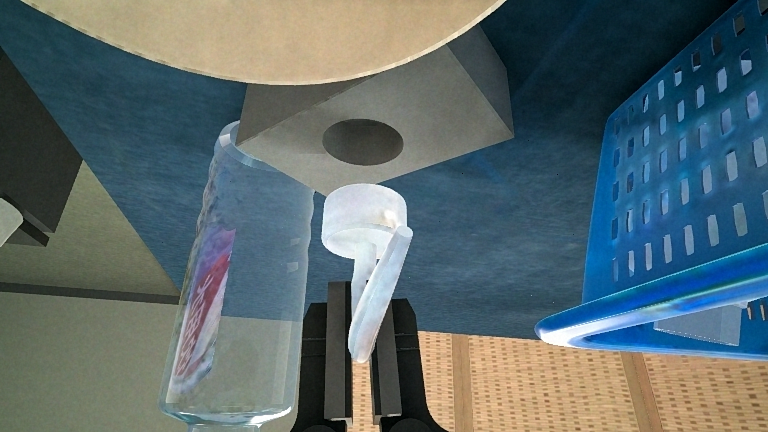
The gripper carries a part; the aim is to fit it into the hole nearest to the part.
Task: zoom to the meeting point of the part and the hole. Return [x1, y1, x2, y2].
[230, 72, 590, 432]
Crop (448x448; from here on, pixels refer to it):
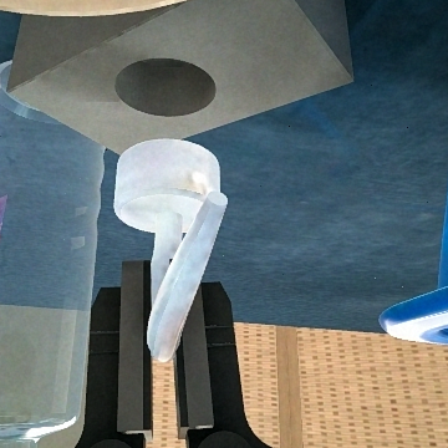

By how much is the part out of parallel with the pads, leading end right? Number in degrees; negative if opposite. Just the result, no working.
+3

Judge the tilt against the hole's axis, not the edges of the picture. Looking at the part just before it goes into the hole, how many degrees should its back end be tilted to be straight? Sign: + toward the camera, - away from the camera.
-4°

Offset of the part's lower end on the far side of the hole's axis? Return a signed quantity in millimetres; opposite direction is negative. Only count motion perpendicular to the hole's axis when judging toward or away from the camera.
+2.6

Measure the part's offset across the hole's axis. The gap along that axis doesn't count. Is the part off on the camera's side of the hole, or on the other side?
the other side

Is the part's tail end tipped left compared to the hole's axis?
no

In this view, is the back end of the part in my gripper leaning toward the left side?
No

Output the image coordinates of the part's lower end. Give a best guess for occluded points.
(168, 163)

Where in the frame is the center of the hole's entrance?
(165, 89)

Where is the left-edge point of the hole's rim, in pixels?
(114, 86)

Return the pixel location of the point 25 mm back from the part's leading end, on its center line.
(166, 240)

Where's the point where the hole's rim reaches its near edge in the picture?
(166, 58)

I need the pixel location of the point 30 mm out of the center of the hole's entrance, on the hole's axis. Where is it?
(160, 175)

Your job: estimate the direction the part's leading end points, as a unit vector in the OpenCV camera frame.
[0.00, -0.88, 0.48]

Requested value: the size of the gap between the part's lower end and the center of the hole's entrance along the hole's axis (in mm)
24.8

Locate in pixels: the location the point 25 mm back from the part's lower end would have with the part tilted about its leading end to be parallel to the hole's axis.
(164, 242)

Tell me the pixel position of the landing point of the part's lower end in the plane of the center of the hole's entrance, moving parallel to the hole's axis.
(172, 95)

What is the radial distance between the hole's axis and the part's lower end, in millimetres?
3.5

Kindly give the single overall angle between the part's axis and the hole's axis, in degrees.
5
